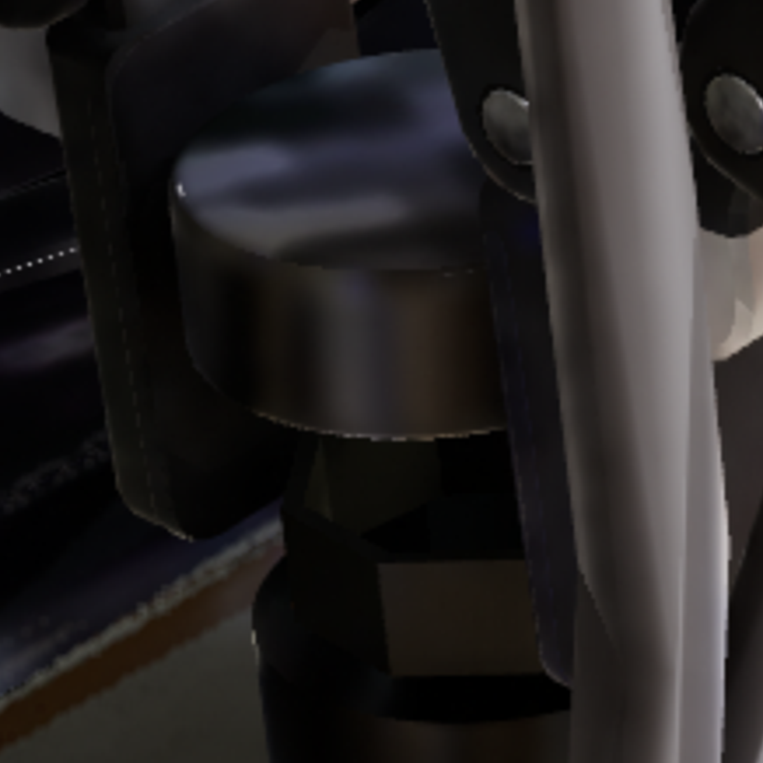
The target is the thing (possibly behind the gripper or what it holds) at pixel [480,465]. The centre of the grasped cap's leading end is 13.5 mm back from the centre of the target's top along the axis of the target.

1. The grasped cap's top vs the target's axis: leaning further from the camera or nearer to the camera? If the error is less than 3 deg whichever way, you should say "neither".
neither
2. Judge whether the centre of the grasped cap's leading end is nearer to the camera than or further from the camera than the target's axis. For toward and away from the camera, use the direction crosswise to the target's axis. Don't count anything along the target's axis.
nearer
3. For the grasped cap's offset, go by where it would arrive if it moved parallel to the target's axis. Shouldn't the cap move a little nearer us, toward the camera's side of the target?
No
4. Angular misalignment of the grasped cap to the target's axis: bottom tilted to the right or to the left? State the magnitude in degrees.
left, 0.7 deg
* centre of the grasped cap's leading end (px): (439, 324)
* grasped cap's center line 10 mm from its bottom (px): (425, 185)
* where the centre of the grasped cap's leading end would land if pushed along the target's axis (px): (459, 506)
